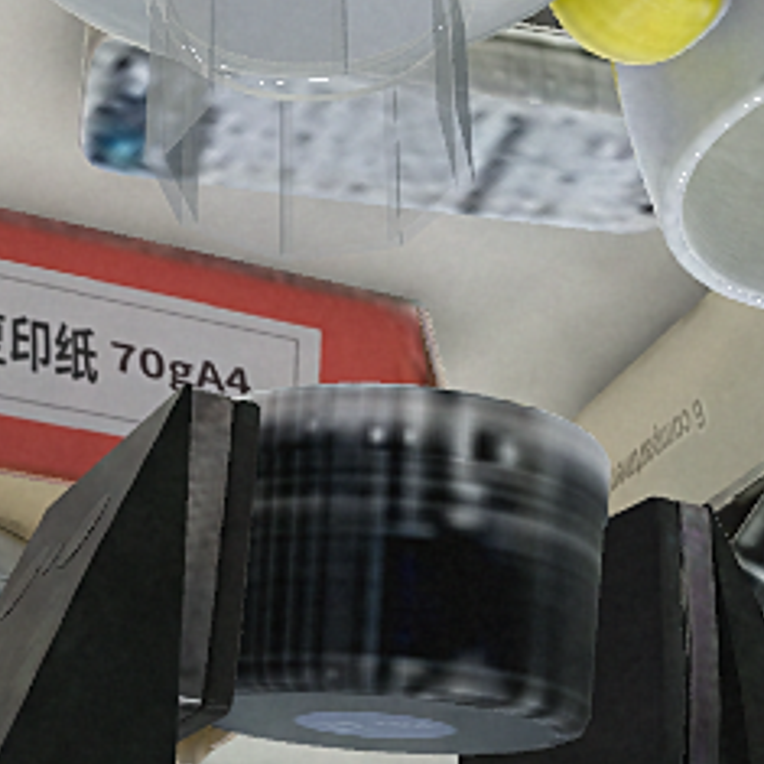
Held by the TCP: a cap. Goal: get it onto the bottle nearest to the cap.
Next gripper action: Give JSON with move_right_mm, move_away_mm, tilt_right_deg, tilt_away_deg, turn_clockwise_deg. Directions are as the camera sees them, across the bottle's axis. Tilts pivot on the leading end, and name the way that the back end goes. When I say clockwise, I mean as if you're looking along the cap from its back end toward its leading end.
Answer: {"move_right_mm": -5.6, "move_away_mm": -1.8, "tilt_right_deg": 5, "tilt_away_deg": -11, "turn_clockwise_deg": 0}
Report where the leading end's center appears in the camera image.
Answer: (390, 453)
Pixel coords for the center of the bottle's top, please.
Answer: (310, 172)
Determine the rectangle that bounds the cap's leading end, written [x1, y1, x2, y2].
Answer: [177, 381, 608, 511]
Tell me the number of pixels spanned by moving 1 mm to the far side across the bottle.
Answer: 7.6
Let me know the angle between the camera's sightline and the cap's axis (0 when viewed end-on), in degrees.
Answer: 73 degrees
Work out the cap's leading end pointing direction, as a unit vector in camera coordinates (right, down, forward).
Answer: [0.08, -0.96, 0.29]
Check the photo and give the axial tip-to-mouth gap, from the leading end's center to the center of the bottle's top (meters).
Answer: 0.0244 m
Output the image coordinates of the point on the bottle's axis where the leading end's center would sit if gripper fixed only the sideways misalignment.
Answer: (315, 443)
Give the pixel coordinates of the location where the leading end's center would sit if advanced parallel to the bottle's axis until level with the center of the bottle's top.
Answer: (380, 184)
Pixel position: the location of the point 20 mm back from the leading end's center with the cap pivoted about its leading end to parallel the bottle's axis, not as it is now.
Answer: (400, 709)
